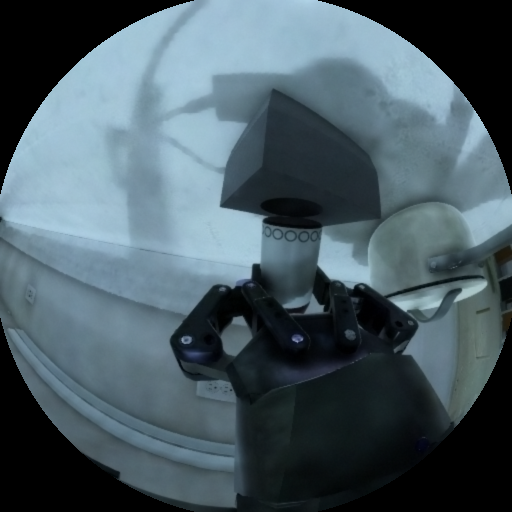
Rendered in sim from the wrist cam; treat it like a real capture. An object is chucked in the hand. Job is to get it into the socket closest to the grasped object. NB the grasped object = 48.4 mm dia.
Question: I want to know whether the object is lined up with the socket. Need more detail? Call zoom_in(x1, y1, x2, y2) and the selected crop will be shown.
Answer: zoom_in(200, 150, 410, 360)
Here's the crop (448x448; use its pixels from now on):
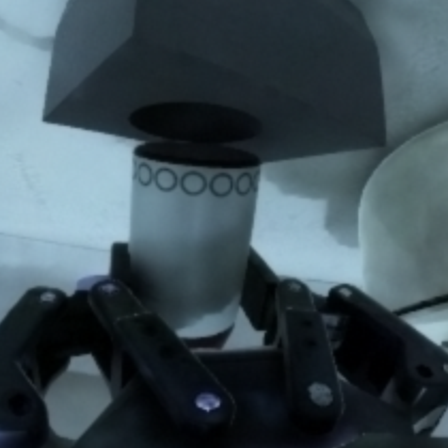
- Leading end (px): (197, 149)
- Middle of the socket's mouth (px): (195, 125)
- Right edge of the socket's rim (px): (262, 131)
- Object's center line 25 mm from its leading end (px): (192, 213)
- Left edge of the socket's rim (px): (129, 121)
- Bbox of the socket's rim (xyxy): [129, 101, 263, 142]
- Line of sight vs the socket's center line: 73.0°
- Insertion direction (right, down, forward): [0.09, -1.00, 0.02]
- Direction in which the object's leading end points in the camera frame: [0.03, -0.94, -0.34]
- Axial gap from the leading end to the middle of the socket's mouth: 9 mm
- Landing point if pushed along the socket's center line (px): (198, 127)
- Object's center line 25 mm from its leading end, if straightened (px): (192, 216)
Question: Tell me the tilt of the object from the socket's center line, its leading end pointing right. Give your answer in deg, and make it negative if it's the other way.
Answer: 0.6
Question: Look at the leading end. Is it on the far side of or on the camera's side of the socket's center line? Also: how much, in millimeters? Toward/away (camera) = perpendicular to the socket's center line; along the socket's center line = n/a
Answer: Can't tell exactly from this view: somewhere between 5 mm to the camera's side and 7 mm to the far side. I'd look again from closer, or from another side.
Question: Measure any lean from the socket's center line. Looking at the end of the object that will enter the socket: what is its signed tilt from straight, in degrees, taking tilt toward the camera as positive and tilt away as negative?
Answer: 21.2°
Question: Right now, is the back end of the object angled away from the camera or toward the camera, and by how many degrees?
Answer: Away from the camera, 21.2 degrees
